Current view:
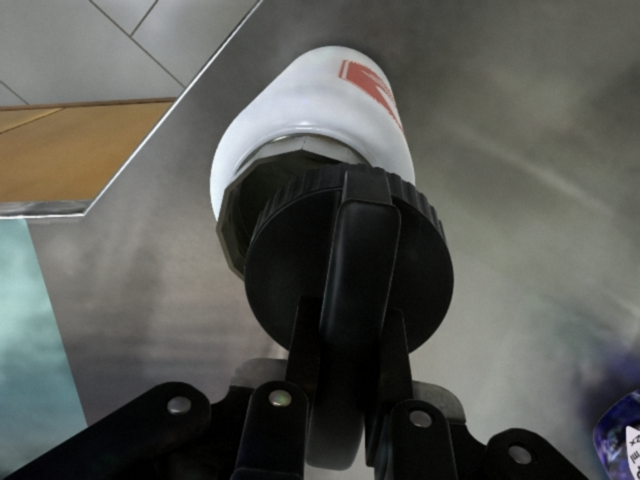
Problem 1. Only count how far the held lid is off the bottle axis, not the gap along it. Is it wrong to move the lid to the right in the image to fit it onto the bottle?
Yes
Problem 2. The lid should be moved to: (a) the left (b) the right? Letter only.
a
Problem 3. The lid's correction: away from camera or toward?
Toward the camera.
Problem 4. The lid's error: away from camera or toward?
Away from the camera.
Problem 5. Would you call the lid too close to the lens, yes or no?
No
